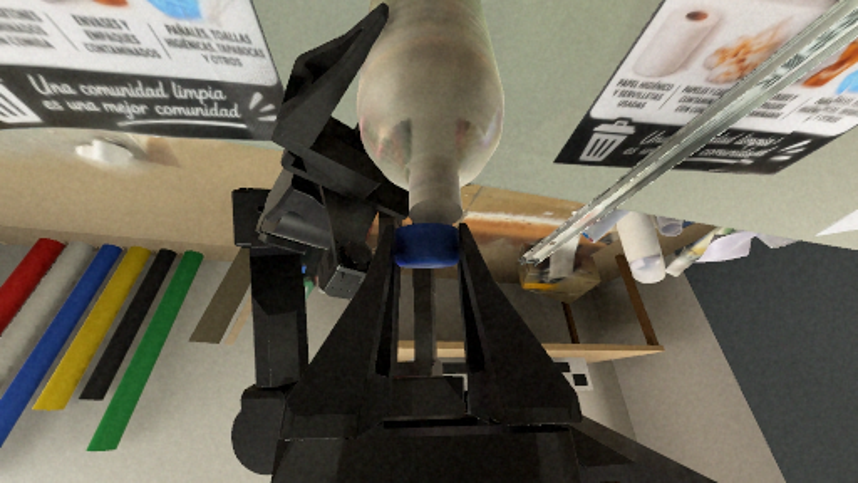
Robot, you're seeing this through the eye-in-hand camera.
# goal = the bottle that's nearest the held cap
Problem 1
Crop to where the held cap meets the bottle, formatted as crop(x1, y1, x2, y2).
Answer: crop(350, 130, 520, 300)
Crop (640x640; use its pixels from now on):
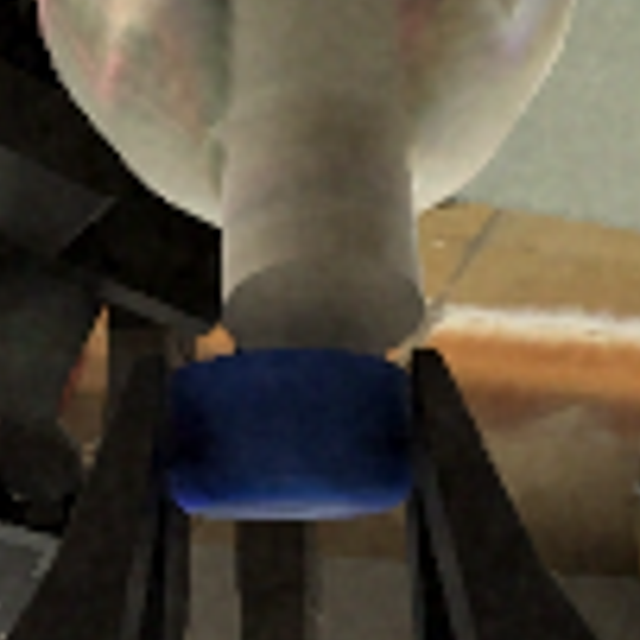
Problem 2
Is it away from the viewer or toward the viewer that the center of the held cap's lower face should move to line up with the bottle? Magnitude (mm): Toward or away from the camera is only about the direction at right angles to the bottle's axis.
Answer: Toward, 3.8 mm
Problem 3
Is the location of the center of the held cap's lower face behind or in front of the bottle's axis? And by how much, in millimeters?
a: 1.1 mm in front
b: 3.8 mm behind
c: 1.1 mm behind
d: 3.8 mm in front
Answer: b
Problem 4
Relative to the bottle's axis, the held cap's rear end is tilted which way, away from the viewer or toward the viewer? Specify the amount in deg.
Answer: Away, 16°
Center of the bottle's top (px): (323, 317)
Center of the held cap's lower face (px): (288, 380)
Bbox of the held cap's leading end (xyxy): [169, 347, 407, 406]
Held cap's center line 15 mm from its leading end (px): (292, 505)
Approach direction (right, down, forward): [-0.03, -0.88, 0.48]
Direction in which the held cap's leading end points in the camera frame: [-0.03, -0.98, 0.21]
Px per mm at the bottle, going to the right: 8.5
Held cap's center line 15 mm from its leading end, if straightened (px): (292, 495)
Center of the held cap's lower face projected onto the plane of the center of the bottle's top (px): (287, 336)
